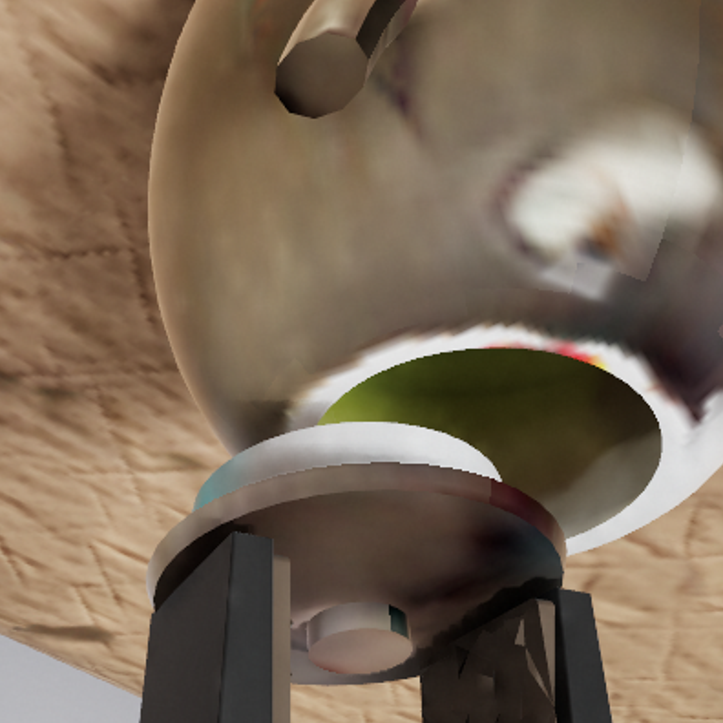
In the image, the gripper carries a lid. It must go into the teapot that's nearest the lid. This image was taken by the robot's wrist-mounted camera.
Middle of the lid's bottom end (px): (346, 513)
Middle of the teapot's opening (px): (480, 461)
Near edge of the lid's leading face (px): (337, 423)
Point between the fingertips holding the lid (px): (362, 614)
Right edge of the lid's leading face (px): (503, 498)
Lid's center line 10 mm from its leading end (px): (353, 590)
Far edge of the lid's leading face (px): (352, 587)
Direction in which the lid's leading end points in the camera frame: [0.00, -0.83, 0.56]
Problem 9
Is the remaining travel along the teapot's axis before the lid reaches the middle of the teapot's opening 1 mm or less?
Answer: No
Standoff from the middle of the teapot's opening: 7 mm
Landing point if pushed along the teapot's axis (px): (347, 462)
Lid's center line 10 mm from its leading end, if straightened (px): (344, 588)
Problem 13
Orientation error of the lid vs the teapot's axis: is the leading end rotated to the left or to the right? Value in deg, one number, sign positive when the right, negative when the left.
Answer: -6
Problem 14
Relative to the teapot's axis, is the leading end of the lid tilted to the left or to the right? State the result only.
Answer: Left
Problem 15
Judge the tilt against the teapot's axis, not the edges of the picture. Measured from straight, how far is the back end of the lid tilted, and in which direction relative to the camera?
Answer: 3°, away from the camera
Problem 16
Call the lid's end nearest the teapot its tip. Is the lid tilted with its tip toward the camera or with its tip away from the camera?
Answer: It's tilted 3° with its tip toward the camera.
